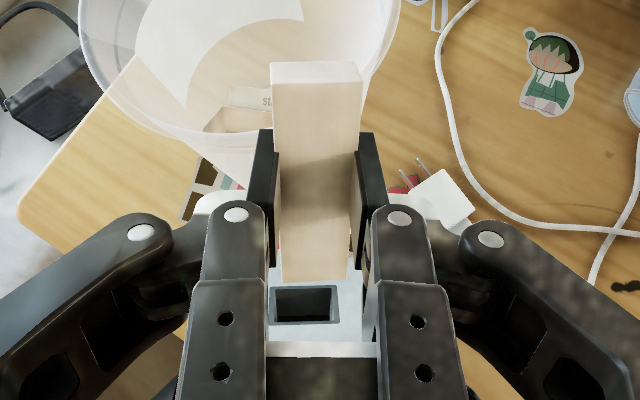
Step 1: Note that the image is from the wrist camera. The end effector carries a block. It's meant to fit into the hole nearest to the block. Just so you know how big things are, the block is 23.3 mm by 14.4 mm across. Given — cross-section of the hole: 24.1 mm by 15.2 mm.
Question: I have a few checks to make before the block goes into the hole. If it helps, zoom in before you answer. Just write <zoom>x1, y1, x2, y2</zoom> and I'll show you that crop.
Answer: <zoom>120, 60, 460, 400</zoom>
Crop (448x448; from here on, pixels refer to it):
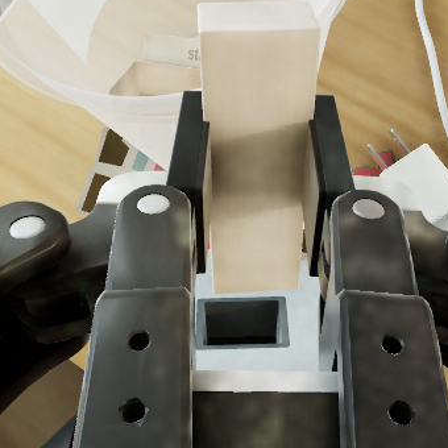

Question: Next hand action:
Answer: Swing the block's tail end 7.1° towards the camera, pivoting on its leading end. Roll it 3.3° clockwise, as seen from its tail end. Move the block 3.2 mm left and 0.5 mm towards the camera. Then guide it straight in.

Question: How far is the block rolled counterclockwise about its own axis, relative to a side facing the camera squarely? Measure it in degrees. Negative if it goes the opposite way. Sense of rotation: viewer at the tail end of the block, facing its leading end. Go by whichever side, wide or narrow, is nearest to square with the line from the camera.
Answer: 6.0

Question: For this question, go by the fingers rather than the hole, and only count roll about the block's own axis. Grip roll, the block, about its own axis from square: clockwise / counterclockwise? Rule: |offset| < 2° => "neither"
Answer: Counterclockwise
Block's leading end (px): (253, 272)
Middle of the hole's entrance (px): (242, 322)
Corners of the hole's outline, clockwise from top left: (204, 302), (279, 300), (282, 343), (202, 345)
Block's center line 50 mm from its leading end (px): (255, 122)
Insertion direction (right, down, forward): [-0.03, 0.69, 0.72]
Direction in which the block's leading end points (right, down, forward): [-0.02, 0.77, 0.63]

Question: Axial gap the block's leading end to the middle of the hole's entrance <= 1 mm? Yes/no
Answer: No
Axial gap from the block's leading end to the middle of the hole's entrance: 26.0 mm
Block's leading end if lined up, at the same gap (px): (242, 274)
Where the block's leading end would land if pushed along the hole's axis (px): (252, 320)
